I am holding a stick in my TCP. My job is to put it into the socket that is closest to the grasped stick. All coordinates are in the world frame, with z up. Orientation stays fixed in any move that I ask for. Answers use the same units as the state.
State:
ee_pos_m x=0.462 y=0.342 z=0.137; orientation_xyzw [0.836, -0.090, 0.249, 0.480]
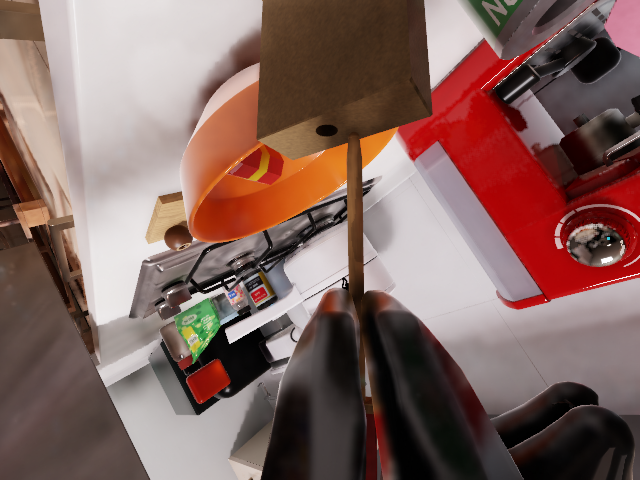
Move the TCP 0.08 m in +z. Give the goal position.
x=0.462 y=0.342 z=0.217
